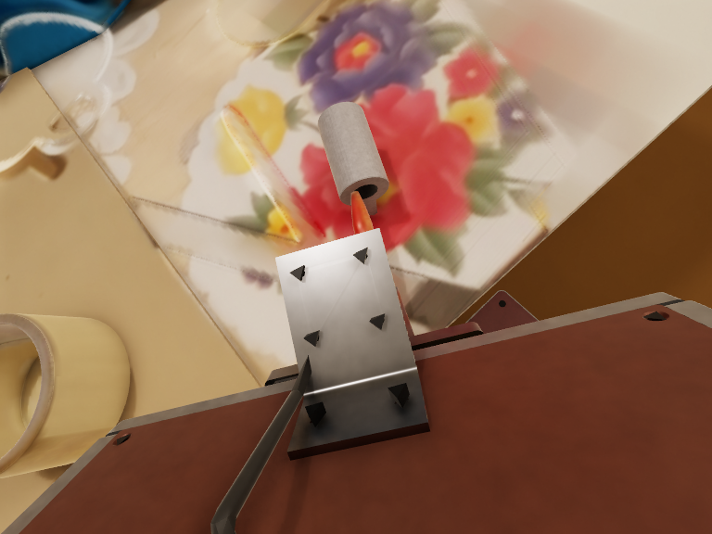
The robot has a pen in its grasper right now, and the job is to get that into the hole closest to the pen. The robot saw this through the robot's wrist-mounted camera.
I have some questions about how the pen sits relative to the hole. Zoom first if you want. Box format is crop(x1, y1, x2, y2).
crop(320, 150, 420, 250)
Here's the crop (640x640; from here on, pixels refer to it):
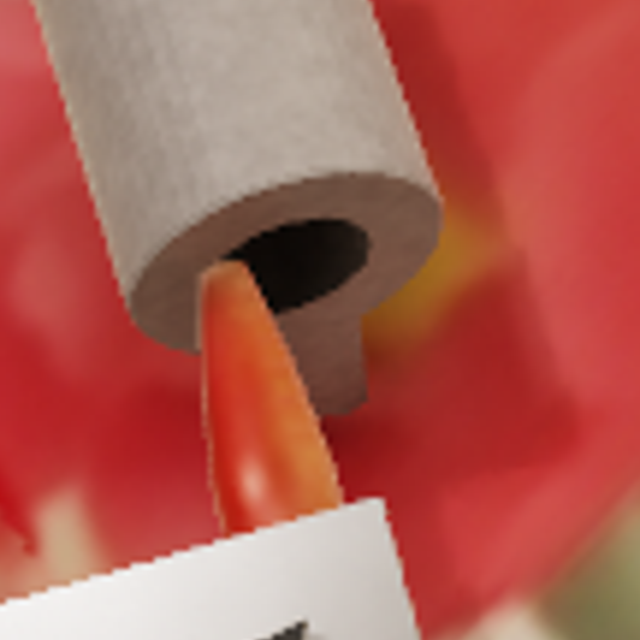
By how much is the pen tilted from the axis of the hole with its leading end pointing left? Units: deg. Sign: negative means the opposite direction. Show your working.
Leading end at (223, 274)
10 mm back along its center line: (248, 376)
If it were straight, that would be at (255, 373)
The difference has a component of 7.5 px left
At about 11.59 px/mm, that's 7.5 / 11.59 = 0.6 mm
Its tail end leans asin(0.6 / 10) = 3° that way, so its leading end points right
Final answer: -3
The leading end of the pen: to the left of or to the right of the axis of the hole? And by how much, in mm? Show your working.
Leading end at (223, 274), hole at (287, 269)
Gap along the axis ≈ 1.3 mm
Pushed straight in, it lands at (219, 262)
Its miss has a component of 62.3 px left
Scale that way ≈ 11.29 px/mm
Offset = 62.3 / 11.29 = 5.5 mm
Final answer: left, 5.5 mm
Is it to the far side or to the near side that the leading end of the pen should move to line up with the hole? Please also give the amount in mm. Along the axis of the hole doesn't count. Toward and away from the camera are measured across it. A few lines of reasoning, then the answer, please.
Leading end at (223, 274), hole at (287, 269)
Gap along the axis ≈ 1.3 mm
Pushed straight in, it lands at (219, 262)
Its miss has a component of 28.2 px to the near side
Scale that way ≈ 5.45 px/mm
Offset = 28.2 / 5.45 = 5.2 mm
Final answer: far side, 5.2 mm
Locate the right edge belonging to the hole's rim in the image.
(371, 240)
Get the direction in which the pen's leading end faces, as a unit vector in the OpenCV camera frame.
[-0.22, -0.94, 0.27]
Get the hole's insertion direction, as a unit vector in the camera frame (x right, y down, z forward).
[-0.28, -0.91, 0.30]
